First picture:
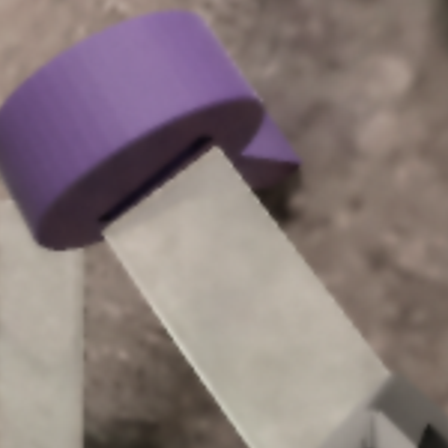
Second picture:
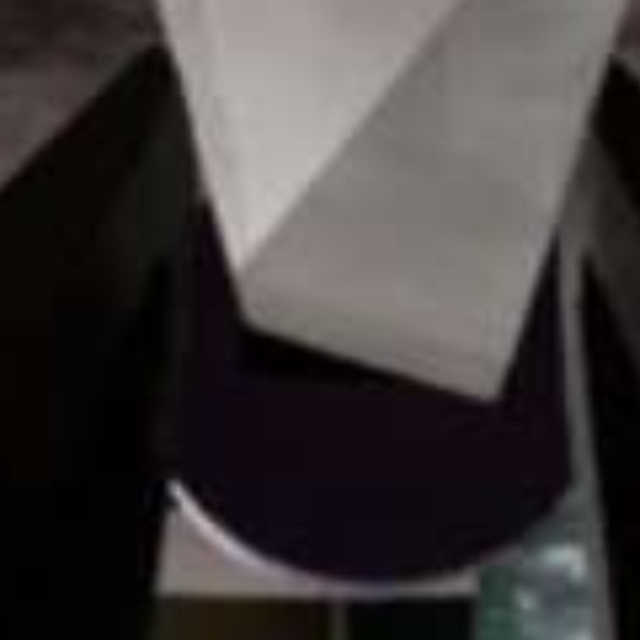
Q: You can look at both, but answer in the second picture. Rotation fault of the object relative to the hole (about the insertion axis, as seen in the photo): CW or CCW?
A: CW
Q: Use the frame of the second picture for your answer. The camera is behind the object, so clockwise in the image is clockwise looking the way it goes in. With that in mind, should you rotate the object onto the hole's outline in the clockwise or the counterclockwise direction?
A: Rotate it in the counterclockwise direction.
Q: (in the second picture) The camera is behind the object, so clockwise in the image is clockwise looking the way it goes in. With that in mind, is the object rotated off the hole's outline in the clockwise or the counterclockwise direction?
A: It's rotated off in the clockwise direction.
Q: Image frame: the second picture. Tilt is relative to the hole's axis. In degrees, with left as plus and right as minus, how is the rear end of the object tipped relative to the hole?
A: +3°
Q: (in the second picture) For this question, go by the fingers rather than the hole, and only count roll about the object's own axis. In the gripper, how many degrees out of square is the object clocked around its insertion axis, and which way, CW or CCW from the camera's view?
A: 18° CW
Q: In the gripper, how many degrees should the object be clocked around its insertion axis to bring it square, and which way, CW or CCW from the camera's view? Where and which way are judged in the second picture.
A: 18° CCW
